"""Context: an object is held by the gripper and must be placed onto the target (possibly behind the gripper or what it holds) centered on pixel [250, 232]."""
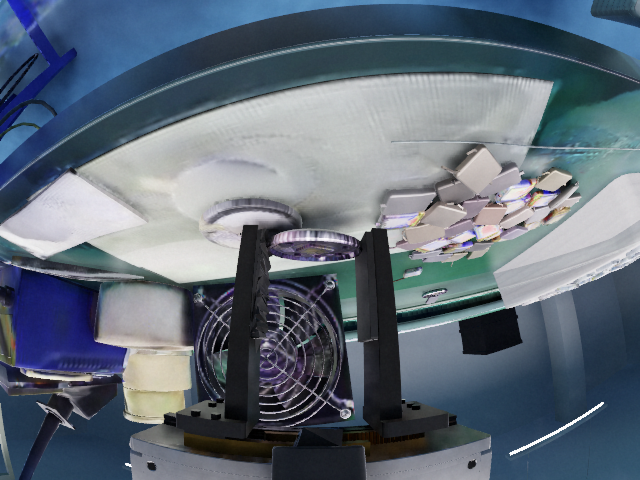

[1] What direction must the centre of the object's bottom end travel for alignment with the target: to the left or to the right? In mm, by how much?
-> 30.0 mm left
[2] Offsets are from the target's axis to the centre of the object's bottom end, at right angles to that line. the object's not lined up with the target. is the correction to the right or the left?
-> to the left
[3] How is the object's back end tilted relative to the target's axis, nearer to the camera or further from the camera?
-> further
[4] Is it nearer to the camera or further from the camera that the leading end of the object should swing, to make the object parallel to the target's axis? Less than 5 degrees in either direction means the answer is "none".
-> further
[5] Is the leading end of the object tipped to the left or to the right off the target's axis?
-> right
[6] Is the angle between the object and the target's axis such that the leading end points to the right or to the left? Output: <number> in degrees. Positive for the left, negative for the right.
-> -6.9
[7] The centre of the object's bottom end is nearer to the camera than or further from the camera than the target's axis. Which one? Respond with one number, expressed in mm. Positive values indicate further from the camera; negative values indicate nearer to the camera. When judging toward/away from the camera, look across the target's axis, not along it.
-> -4.3
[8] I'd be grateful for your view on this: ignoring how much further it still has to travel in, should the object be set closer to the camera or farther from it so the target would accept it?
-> farther
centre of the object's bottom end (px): x=314, y=239
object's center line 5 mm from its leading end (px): x=314, y=249
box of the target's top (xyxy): [199, 206, 301, 250]
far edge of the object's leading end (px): x=311, y=248
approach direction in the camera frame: [-0.11, -0.92, 0.38]
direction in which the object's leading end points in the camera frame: [0.02, -0.96, 0.26]
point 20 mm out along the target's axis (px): x=251, y=272
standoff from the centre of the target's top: 7.6 mm
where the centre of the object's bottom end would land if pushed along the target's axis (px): x=312, y=224
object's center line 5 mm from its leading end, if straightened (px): x=315, y=249
